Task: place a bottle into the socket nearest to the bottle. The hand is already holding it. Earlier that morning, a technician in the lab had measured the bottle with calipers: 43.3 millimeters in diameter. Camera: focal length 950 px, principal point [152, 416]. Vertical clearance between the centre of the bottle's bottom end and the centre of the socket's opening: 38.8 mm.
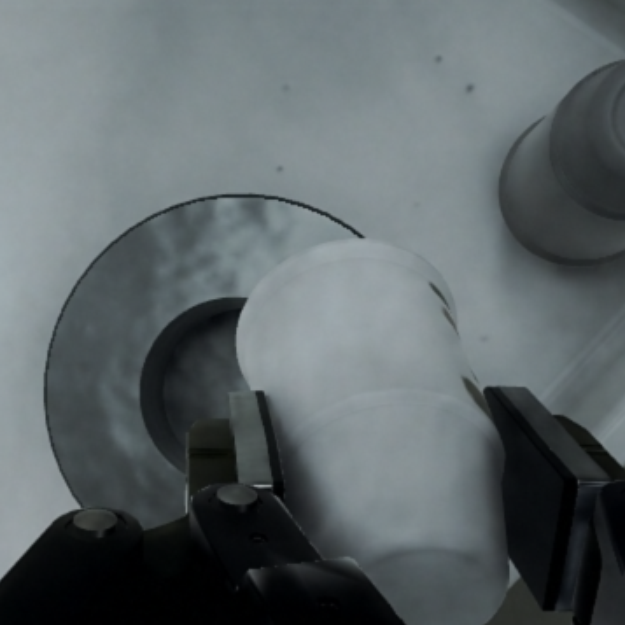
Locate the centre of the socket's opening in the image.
[232, 392]
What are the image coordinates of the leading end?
[344, 333]
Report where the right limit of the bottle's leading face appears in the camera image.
[454, 322]
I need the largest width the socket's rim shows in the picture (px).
191
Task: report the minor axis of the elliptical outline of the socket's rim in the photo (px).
189
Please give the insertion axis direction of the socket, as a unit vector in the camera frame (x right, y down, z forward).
[0.20, -0.02, 0.98]
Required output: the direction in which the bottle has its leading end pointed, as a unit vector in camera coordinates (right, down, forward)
[0.01, -0.62, 0.78]
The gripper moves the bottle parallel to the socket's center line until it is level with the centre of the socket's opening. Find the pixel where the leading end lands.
[345, 343]
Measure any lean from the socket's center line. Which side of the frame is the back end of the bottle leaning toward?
Right
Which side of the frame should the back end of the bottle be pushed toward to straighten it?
Left
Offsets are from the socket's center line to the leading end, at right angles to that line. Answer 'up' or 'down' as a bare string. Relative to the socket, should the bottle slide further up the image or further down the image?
down
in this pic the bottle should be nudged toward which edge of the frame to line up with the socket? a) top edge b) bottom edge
b
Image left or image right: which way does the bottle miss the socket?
Image right
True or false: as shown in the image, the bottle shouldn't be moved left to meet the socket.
False
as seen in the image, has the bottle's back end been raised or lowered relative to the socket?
it's been lowered.
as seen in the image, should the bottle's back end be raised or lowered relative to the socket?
it should be raised.
